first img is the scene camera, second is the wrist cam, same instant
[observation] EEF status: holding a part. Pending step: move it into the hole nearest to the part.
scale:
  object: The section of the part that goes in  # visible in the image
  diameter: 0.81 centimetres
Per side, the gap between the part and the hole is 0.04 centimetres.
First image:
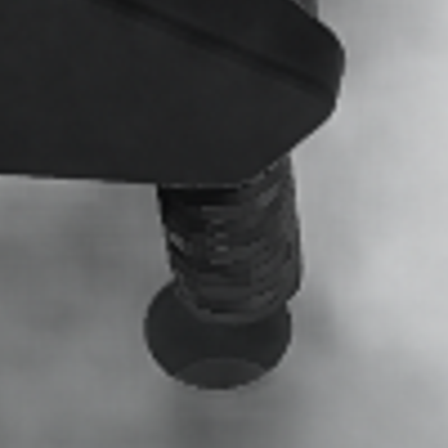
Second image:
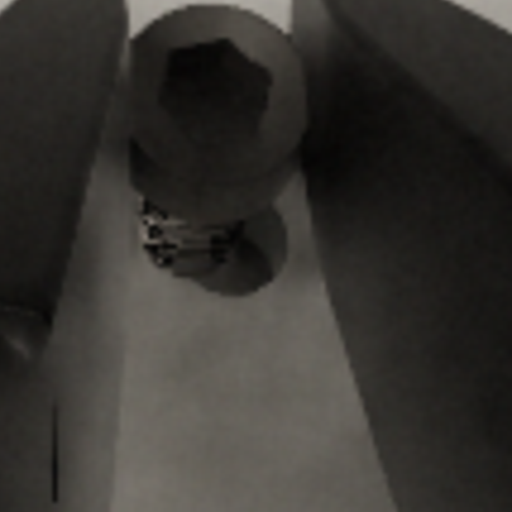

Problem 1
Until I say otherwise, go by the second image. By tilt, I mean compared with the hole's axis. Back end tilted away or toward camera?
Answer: toward
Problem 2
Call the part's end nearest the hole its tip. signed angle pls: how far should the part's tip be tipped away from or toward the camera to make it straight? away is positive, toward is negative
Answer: -3°
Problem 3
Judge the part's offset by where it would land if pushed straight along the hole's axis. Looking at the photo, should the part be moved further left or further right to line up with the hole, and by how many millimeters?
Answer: Further right, 3.4 mm
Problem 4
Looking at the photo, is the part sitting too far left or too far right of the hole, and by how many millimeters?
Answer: Too far left, 3.4 mm
